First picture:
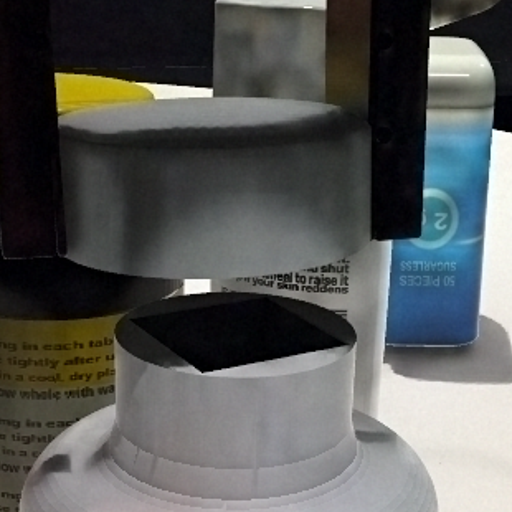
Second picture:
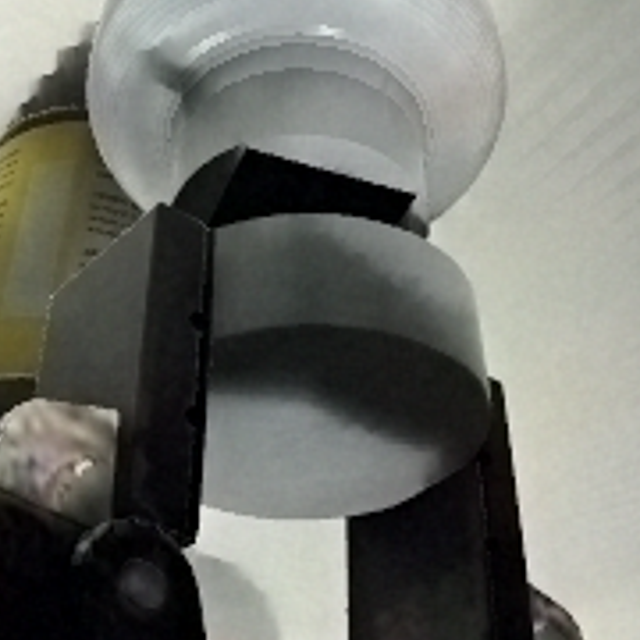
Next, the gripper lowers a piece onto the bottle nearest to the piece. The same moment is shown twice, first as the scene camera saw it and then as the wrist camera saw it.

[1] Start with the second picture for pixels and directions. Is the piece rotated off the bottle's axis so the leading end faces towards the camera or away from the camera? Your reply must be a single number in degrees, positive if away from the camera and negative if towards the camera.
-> -4
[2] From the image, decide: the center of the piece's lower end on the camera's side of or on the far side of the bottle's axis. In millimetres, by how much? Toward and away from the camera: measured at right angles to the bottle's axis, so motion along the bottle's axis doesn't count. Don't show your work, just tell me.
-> Far side, 3.4 mm
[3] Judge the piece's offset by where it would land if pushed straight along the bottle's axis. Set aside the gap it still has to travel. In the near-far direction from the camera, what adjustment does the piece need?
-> Move it nearer the camera.
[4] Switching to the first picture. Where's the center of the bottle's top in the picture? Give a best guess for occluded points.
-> (236, 330)
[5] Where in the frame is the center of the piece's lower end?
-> (215, 235)
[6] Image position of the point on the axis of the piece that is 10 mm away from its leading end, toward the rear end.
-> (212, 155)
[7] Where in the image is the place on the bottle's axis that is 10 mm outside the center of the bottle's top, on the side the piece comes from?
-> (238, 256)
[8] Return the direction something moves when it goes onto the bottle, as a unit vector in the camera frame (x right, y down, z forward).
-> [-0.06, 0.93, 0.37]
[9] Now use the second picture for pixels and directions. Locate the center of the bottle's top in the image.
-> (299, 233)
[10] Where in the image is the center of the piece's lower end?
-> (303, 329)
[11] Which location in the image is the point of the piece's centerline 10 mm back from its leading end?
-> (305, 401)
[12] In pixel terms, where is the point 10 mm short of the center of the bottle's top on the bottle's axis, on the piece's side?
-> (299, 295)
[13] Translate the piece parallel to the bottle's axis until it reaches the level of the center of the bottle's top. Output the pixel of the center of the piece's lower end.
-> (302, 253)
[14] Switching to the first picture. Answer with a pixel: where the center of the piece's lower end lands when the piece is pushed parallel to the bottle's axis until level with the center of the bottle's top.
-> (214, 325)
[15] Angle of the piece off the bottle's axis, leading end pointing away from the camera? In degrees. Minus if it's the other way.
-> -2
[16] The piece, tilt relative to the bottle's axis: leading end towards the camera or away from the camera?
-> Towards
